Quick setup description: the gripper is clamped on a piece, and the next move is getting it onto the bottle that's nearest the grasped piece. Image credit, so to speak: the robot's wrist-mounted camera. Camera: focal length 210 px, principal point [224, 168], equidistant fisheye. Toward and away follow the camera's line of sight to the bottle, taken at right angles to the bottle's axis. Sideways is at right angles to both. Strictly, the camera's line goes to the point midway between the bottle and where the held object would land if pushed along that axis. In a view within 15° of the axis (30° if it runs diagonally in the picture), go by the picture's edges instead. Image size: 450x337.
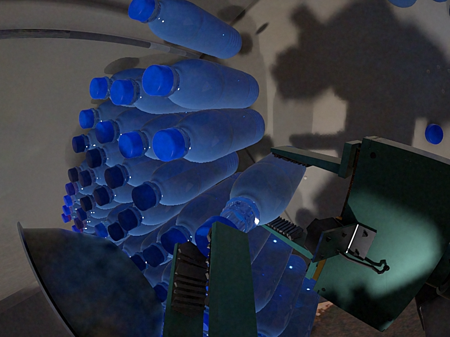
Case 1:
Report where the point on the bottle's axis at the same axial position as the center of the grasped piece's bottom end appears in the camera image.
[219, 236]
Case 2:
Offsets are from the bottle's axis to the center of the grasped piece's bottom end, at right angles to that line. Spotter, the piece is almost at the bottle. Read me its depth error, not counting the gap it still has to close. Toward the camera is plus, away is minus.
+3.5 mm
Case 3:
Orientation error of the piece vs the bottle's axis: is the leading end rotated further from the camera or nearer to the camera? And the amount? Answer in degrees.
nearer, 1 deg
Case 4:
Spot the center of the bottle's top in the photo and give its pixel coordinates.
[232, 223]
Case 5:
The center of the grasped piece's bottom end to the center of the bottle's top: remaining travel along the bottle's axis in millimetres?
20.2 mm
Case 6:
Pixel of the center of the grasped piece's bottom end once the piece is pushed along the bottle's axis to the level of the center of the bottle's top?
[235, 221]
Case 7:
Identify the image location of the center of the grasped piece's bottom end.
[222, 234]
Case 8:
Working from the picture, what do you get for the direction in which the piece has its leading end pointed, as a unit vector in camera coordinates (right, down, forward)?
[0.49, -0.27, 0.83]
